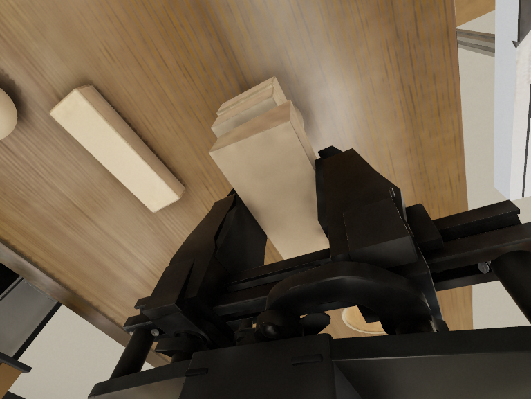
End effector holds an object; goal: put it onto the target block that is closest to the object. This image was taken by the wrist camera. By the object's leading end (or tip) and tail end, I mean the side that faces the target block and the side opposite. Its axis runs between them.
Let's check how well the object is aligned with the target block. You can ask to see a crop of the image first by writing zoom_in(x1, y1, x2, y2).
zoom_in(200, 20, 470, 290)
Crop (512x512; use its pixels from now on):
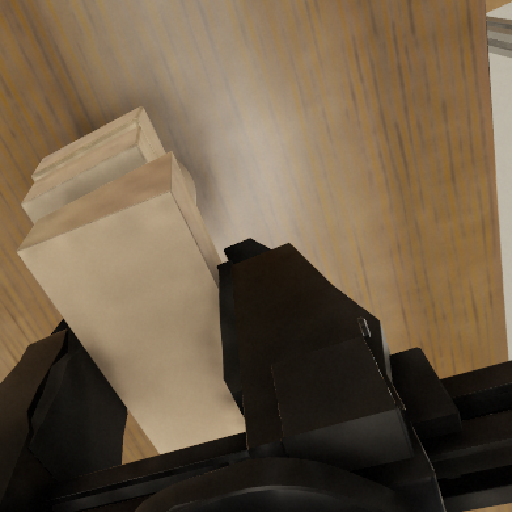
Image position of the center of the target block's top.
[141, 286]
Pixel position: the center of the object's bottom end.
[171, 314]
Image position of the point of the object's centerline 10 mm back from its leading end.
[170, 341]
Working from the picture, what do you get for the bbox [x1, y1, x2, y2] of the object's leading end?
[37, 150, 283, 426]
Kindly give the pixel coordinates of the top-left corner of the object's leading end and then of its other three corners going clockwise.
[37, 218], [171, 150], [283, 393], [171, 426]
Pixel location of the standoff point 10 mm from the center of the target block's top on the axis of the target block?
[138, 308]
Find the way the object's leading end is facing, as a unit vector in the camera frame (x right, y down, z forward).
[0.11, -0.58, 0.81]
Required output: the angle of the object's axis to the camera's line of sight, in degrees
32.7
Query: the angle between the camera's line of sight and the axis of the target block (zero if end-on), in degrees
30.5
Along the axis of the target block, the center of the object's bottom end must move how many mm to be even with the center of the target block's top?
16 mm
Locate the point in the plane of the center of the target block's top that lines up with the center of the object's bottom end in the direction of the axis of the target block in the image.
[173, 277]
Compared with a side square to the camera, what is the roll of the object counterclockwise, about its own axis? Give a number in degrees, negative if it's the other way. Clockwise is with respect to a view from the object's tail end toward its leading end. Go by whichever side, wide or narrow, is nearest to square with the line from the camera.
+27.8
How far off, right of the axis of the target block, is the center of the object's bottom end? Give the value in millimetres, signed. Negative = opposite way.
+7
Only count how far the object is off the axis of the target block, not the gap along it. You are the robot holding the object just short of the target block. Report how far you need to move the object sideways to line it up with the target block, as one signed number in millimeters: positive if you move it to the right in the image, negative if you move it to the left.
-7 mm
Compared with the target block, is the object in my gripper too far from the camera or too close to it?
It's too close to the camera.
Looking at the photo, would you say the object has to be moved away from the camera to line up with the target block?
Yes
